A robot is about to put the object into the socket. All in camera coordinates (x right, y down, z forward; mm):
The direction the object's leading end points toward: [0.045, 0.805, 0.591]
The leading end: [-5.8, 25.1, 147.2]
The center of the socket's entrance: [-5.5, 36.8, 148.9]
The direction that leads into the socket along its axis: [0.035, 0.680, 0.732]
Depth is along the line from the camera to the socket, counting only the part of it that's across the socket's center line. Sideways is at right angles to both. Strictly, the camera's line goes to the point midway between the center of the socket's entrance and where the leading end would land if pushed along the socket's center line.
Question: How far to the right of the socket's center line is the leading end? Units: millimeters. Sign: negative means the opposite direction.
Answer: 1.0
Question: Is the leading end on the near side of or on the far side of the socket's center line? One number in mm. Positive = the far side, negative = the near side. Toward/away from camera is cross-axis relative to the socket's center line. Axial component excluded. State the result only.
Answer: 7.4
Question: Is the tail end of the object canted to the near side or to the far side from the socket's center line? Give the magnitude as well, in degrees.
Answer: Far side, 11°
